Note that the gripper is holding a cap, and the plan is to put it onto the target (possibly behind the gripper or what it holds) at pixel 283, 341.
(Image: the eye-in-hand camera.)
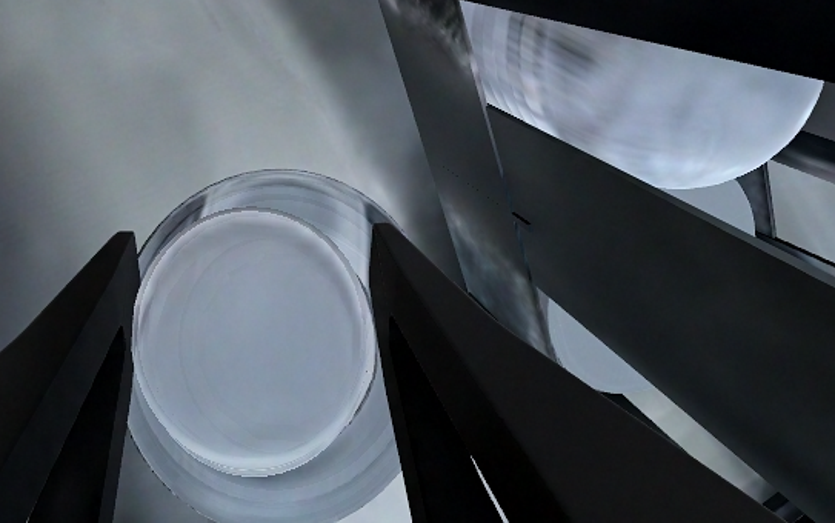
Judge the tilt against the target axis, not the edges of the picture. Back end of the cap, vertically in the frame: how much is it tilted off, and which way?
10°, up

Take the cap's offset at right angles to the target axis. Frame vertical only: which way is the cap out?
Toward the top

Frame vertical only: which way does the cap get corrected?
Toward the bottom

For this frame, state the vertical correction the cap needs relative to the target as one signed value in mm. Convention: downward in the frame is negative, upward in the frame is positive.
-0.6 mm

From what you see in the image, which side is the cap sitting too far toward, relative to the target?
The left

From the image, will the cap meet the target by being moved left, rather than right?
No

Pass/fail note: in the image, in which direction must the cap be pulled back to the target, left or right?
Right
